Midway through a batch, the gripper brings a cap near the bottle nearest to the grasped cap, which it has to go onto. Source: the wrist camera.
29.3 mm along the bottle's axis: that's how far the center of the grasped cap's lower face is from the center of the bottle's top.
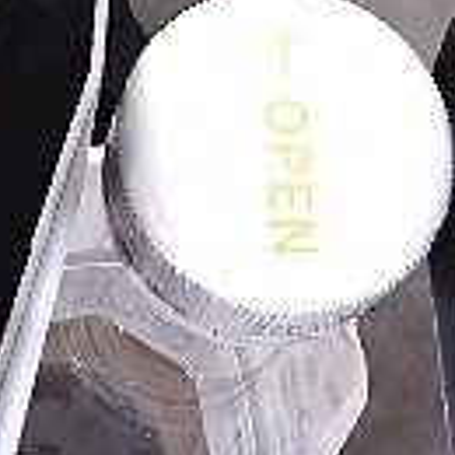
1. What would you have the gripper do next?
Tilt the cap's top 2° right and 2° up in the image, pivoting on its bottom. Then slide it straight on.
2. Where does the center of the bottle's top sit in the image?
(208, 268)
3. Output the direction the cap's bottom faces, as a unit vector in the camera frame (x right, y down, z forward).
[-0.20, 0.39, 0.90]
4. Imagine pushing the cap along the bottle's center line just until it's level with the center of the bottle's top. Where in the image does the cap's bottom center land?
(202, 273)
